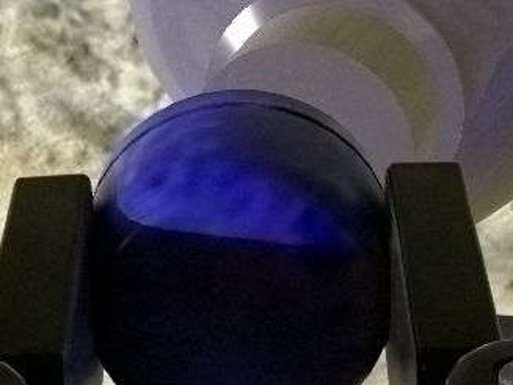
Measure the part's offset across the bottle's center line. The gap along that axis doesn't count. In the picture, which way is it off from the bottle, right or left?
left

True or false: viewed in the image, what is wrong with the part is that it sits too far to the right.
False

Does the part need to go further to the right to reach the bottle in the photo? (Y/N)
Y

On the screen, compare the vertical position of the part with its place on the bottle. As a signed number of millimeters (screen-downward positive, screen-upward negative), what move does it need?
-1 mm

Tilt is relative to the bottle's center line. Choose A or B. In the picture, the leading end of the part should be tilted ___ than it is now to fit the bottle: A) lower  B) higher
A

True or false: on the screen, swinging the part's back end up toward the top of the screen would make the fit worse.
False

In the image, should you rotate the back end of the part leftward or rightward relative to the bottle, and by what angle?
Leftward, 14°
